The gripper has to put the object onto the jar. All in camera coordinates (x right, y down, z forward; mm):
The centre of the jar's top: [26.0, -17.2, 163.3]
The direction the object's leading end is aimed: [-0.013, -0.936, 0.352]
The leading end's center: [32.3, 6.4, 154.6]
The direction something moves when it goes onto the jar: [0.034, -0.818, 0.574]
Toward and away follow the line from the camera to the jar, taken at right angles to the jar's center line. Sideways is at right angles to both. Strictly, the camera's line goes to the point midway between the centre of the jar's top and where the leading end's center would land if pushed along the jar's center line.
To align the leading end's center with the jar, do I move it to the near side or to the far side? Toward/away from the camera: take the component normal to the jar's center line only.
Near side
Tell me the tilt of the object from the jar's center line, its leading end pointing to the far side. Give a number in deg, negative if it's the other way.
-14.7
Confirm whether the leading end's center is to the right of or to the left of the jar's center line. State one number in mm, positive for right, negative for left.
6
